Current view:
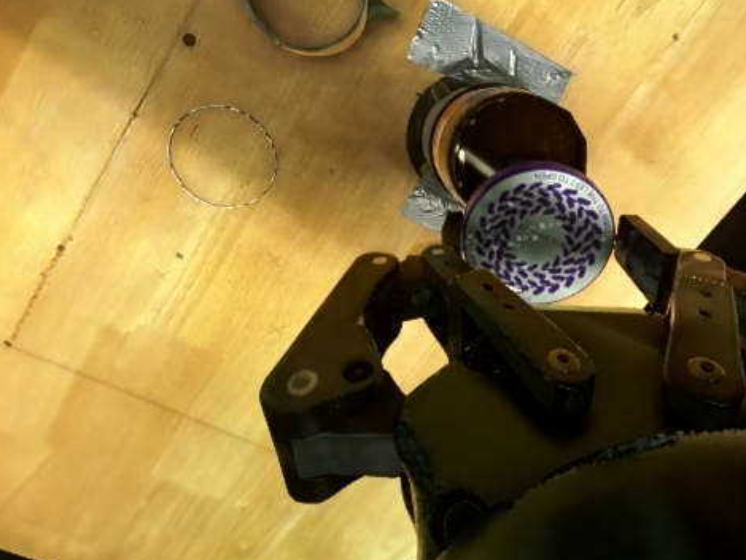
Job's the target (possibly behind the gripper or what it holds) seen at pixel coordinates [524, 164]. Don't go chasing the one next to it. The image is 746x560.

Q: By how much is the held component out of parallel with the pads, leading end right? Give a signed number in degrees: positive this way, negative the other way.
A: 0
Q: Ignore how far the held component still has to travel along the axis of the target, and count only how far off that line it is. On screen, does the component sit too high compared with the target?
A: No
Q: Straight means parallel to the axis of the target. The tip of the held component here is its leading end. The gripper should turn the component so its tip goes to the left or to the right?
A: So the tip goes to the left.
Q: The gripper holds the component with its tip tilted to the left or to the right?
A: The tip is tilted to the right.
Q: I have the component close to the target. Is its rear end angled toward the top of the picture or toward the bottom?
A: Bottom
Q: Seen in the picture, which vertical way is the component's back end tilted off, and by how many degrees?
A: Down, 4°
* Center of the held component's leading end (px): [534, 232]
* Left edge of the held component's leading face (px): [460, 229]
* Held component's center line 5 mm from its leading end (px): [536, 236]
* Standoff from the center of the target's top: 7.6 mm
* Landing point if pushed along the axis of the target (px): [528, 226]
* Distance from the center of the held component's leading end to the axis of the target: 30.1 mm
